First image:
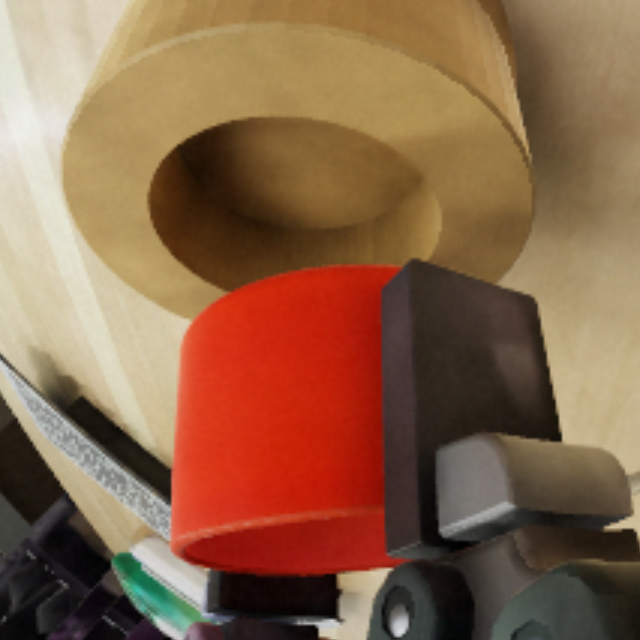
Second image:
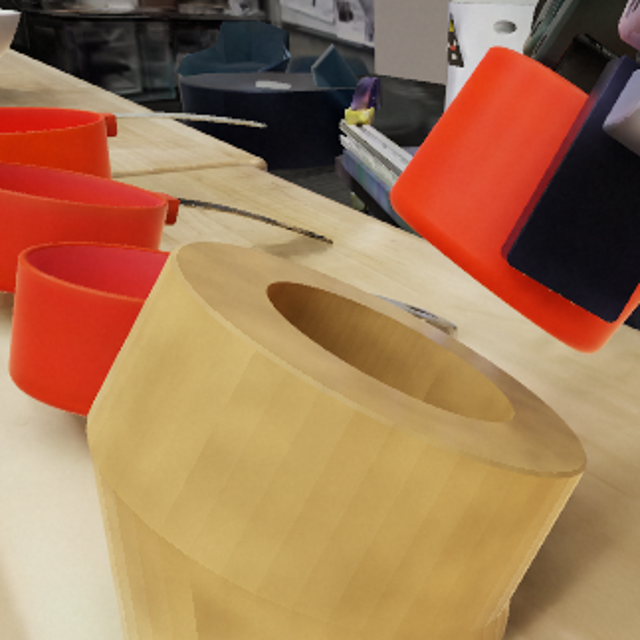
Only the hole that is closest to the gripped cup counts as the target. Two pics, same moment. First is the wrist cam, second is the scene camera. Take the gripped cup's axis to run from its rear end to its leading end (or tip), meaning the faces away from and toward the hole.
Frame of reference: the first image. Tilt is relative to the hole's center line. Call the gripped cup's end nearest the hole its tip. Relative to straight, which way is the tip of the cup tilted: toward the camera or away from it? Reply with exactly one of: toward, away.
toward
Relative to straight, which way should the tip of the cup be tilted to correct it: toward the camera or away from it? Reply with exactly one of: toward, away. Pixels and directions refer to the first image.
away
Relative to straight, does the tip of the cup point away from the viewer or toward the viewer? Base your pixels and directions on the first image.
toward
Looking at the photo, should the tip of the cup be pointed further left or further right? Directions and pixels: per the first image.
It should be pointed further right.
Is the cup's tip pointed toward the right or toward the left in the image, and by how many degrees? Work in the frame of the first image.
Toward the left, 8°
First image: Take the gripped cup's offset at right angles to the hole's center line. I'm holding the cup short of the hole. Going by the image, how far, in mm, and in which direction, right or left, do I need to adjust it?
8.8 mm, left
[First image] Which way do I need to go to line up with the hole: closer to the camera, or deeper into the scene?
Closer to the camera.
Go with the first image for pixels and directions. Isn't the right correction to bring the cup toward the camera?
Yes
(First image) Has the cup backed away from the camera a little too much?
Yes
